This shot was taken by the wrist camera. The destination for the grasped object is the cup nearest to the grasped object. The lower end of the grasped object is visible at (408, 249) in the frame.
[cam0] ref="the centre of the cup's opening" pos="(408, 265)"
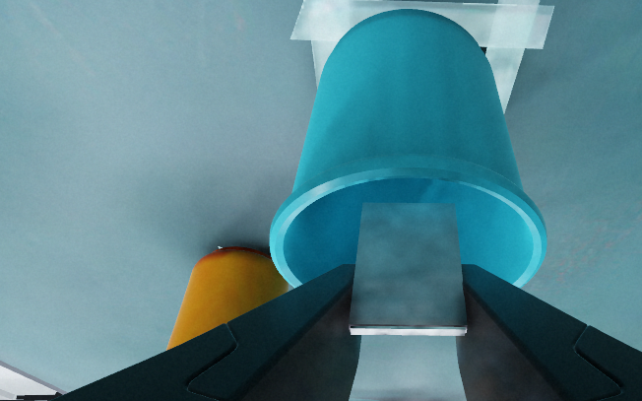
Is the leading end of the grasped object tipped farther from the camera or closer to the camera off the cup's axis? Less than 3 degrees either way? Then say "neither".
Farther
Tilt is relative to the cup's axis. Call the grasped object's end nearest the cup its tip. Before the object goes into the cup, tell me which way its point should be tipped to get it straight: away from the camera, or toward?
Toward
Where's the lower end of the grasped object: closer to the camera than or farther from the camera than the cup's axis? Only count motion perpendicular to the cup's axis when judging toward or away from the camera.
Closer
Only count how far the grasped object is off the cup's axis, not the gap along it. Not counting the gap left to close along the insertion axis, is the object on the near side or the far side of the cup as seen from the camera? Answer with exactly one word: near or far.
near
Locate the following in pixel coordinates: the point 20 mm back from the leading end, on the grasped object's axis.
(407, 322)
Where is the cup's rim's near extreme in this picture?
(407, 179)
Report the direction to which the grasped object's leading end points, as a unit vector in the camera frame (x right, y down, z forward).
[0.01, -0.73, 0.68]
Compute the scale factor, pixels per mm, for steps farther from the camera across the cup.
2.1
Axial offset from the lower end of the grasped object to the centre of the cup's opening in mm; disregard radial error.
4 mm
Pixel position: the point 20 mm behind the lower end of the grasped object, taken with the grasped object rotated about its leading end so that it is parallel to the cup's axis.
(408, 332)
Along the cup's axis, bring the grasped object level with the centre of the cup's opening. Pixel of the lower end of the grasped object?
(408, 234)
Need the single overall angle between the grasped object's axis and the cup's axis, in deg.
11
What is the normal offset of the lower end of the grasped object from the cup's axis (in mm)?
13
